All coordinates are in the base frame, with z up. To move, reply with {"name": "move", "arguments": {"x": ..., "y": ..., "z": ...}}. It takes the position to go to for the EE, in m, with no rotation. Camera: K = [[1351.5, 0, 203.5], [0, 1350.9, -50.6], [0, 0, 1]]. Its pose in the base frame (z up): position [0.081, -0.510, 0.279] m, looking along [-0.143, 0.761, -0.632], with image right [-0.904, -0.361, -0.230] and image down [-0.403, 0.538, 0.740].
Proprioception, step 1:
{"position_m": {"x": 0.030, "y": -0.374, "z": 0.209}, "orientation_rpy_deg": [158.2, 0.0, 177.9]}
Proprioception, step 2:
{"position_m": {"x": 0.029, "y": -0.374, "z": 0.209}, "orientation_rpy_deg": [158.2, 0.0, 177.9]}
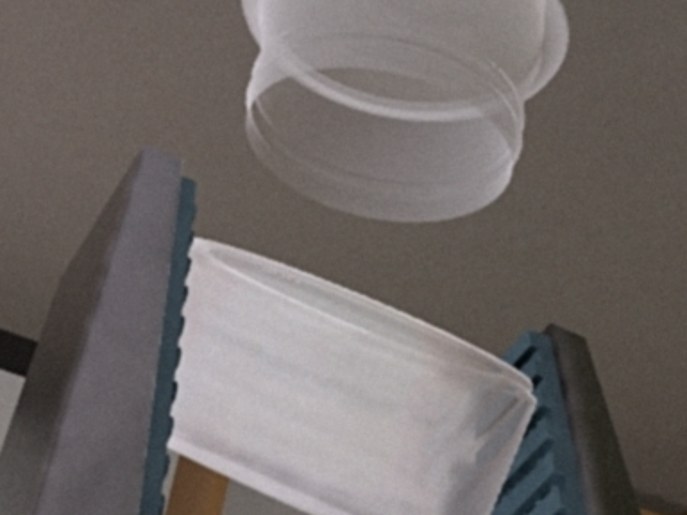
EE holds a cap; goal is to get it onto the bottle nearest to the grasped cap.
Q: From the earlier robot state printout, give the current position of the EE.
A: {"x": 0.029, "y": -0.374, "z": 0.209}
